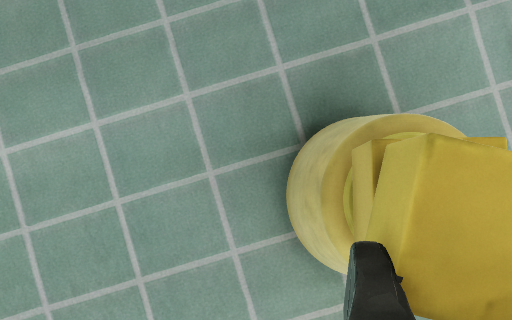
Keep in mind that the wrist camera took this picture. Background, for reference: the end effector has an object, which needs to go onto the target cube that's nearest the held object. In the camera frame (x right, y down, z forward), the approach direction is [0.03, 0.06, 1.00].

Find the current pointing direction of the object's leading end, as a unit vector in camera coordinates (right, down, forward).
[0.01, 0.04, 1.00]
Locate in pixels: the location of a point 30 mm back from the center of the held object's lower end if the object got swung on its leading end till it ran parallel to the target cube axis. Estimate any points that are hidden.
(486, 236)
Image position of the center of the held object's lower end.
(438, 225)
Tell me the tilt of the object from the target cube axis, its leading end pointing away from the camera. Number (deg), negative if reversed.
-1
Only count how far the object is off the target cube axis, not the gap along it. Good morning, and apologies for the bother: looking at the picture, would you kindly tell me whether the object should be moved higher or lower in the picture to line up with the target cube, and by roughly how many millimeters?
Higher, by 5.5 mm
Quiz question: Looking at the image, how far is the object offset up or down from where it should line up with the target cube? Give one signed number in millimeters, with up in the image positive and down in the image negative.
-5.5 mm
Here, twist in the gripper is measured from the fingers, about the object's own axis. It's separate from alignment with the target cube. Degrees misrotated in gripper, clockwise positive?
+12°
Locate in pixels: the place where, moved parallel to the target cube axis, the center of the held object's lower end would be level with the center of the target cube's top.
(436, 224)
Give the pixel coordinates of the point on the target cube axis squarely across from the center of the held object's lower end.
(443, 204)
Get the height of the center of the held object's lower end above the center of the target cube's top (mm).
1.6 mm
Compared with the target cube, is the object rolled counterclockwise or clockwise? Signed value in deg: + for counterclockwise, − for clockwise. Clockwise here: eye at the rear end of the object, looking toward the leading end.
-14
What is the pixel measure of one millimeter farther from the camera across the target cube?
4.0
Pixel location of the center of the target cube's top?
(441, 204)
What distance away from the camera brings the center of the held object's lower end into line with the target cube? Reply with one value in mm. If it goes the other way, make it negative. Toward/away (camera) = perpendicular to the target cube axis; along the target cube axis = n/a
0.6
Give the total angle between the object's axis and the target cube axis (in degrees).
2 degrees
